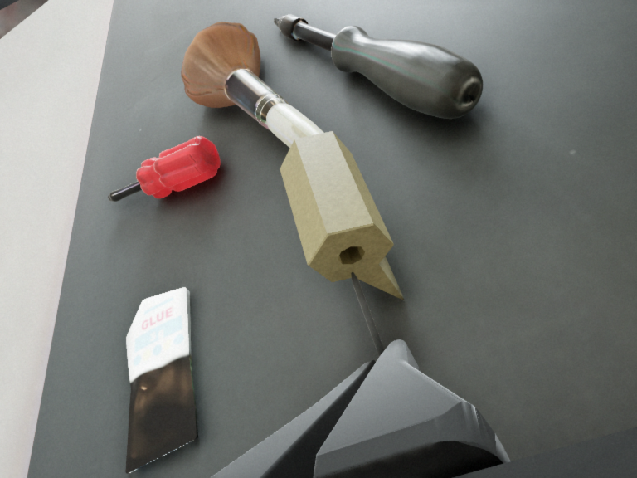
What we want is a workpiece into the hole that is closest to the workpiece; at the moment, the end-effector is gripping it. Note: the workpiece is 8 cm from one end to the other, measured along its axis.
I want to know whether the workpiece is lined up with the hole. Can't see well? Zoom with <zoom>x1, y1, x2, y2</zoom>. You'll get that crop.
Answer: <zoom>280, 230, 440, 390</zoom>
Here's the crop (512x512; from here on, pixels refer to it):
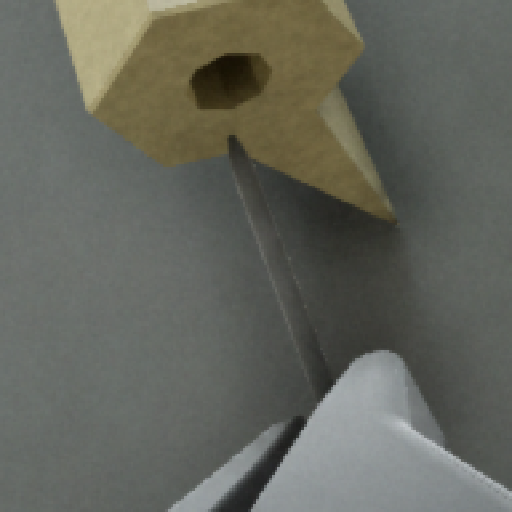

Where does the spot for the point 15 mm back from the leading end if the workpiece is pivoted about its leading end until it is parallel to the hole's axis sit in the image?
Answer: (280,270)

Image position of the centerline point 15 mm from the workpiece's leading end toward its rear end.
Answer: (285,285)

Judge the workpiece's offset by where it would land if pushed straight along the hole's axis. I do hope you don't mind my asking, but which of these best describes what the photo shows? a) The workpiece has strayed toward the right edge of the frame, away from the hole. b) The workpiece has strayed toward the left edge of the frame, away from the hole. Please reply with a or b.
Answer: b

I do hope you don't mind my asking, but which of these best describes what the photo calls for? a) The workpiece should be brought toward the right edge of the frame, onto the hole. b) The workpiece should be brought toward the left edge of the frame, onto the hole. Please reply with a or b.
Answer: a

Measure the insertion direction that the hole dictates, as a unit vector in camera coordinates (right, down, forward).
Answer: [-0.24, -0.73, 0.64]

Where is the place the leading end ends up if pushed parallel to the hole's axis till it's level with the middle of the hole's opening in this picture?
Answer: (223,116)

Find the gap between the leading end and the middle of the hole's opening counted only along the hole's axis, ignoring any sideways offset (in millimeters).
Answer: 2 mm

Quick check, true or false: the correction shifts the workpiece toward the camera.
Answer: True

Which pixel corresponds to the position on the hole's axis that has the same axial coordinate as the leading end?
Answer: (236,101)

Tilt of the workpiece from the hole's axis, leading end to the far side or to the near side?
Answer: Near side

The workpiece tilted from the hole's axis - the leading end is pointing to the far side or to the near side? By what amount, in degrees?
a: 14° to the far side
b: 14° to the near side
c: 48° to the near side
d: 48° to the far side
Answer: b

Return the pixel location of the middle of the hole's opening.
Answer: (228,82)

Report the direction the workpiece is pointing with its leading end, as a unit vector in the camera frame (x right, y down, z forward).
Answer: [-0.29, -0.86, 0.43]

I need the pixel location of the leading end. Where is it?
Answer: (230,136)
